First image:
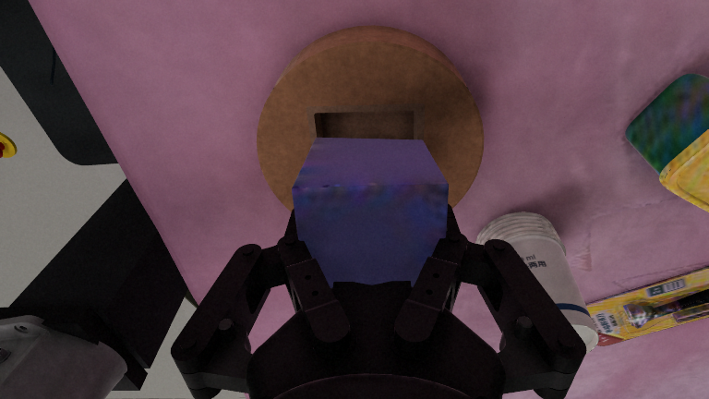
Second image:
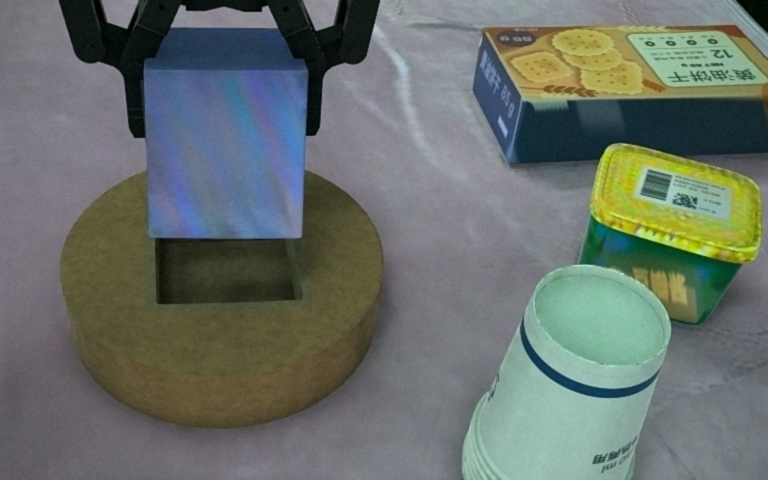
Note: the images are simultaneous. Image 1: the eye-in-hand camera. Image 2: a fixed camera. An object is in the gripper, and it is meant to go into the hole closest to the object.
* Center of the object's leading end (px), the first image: (369, 192)
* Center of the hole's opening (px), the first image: (368, 159)
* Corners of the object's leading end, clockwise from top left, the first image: (315, 136), (427, 139), (418, 241), (318, 238)
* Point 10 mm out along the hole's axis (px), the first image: (368, 167)
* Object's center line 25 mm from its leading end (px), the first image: (369, 208)
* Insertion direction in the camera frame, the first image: [0.03, -0.62, 0.79]
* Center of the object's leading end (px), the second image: (226, 204)
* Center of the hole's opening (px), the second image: (226, 250)
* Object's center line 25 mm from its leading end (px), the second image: (224, 156)
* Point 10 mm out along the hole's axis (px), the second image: (226, 236)
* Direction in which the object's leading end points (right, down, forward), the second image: [-0.06, 0.88, 0.47]
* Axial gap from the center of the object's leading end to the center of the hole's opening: 33.8 mm
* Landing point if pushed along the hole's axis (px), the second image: (227, 256)
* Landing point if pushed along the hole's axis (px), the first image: (369, 164)
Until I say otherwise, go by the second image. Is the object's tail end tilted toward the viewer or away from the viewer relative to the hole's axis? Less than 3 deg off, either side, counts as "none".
Away
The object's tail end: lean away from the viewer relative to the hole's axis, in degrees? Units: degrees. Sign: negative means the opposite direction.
14.5
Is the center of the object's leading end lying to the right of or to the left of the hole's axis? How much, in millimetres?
Right, 0.5 mm
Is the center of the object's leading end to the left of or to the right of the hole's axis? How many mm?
Right, 0.5 mm
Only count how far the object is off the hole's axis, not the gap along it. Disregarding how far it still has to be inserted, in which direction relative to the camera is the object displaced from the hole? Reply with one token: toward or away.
toward
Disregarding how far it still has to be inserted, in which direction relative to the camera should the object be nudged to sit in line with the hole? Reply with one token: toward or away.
away
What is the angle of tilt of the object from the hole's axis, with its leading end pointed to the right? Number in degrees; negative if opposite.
-0.3
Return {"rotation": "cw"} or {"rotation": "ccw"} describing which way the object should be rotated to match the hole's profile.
{"rotation": "ccw"}
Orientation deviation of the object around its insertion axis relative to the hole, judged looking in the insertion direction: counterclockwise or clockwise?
clockwise
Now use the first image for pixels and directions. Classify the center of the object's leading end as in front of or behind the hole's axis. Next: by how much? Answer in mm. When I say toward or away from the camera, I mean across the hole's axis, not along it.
Behind, 4.0 mm
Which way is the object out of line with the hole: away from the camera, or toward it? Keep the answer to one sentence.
It is out of line away from the camera.
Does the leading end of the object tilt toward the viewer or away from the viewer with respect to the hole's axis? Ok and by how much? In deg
Away, 14.5 deg
